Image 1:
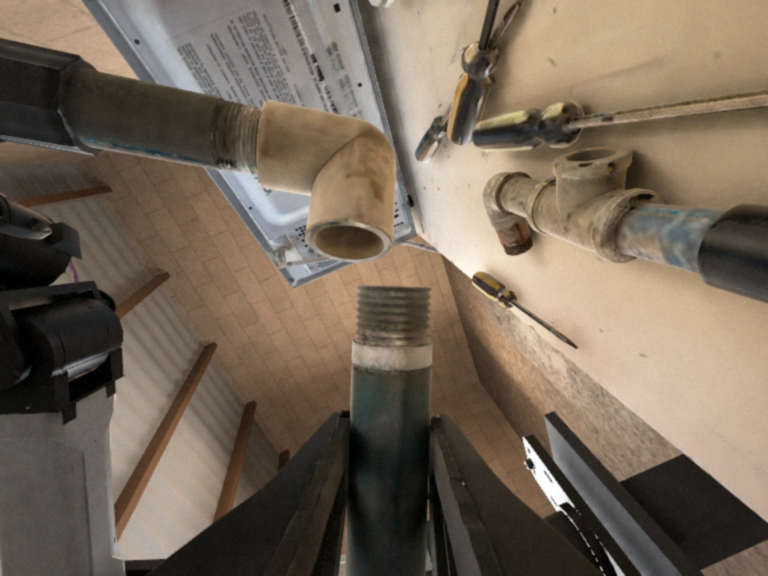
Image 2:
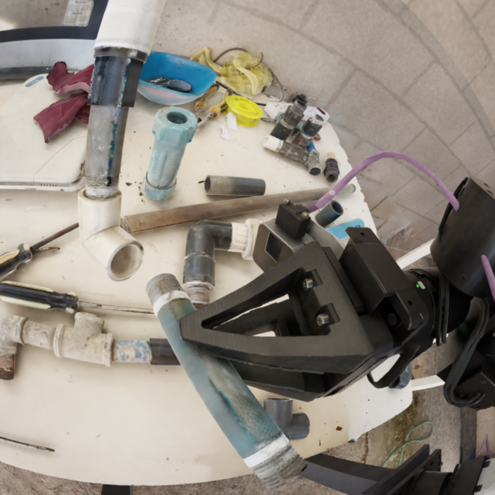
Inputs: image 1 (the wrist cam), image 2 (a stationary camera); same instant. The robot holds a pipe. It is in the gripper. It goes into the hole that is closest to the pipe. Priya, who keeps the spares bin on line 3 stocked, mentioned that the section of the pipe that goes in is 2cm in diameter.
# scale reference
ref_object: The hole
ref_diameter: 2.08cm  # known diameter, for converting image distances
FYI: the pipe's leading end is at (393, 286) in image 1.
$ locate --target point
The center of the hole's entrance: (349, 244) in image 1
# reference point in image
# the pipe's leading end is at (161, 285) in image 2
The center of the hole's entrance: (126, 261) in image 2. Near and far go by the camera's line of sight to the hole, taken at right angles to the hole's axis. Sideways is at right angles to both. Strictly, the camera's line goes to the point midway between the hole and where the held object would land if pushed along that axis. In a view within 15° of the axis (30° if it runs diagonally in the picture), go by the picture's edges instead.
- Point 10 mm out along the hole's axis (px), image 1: (346, 273)
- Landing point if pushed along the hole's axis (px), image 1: (396, 228)
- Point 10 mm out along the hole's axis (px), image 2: (136, 270)
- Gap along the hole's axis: 17.7 mm
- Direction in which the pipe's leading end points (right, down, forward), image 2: [-0.56, -0.61, 0.56]
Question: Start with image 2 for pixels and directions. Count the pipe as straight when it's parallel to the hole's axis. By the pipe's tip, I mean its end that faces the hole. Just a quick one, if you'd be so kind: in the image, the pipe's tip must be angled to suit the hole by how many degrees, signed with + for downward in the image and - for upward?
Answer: +19°
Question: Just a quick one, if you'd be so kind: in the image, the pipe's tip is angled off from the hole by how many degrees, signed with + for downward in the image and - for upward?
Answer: -19°
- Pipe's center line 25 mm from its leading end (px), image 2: (178, 317)
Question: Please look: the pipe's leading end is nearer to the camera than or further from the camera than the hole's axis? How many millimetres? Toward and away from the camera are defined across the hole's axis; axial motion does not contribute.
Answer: 17.4 mm further
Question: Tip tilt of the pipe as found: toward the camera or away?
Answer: As found, the tip is tilted 9° away from the camera.
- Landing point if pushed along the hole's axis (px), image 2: (143, 270)
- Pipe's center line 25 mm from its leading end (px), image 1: (391, 380)
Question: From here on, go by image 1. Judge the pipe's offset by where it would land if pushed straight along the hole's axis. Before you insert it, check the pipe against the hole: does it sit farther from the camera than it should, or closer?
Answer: Closer
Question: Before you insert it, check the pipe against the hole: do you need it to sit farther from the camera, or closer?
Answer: Farther
